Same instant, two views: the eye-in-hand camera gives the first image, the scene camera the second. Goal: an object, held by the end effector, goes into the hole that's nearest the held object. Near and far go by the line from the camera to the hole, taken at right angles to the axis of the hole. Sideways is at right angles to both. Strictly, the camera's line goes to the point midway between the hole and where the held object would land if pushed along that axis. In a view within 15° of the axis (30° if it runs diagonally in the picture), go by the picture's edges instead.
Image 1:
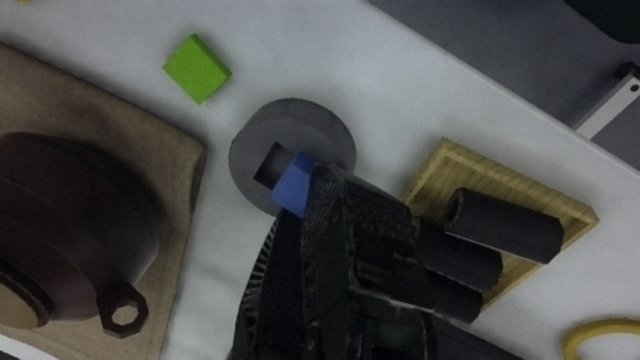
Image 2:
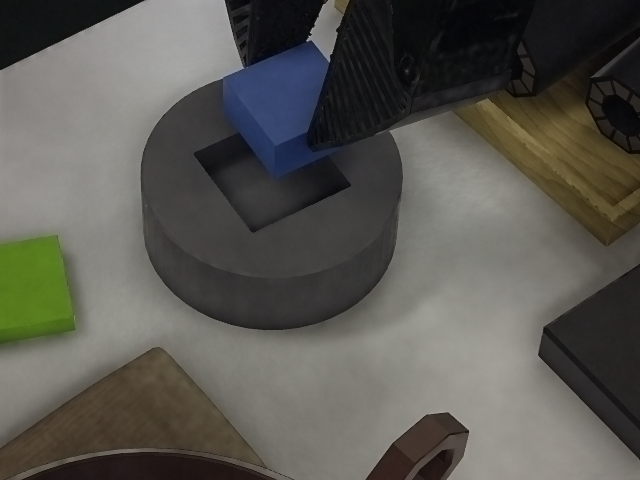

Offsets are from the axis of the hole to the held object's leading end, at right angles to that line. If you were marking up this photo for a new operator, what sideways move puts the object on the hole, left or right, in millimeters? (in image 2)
Left, 4 mm

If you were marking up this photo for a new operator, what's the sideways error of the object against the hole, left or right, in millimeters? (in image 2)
Right, 4 mm

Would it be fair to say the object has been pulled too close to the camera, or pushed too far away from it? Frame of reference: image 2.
pushed
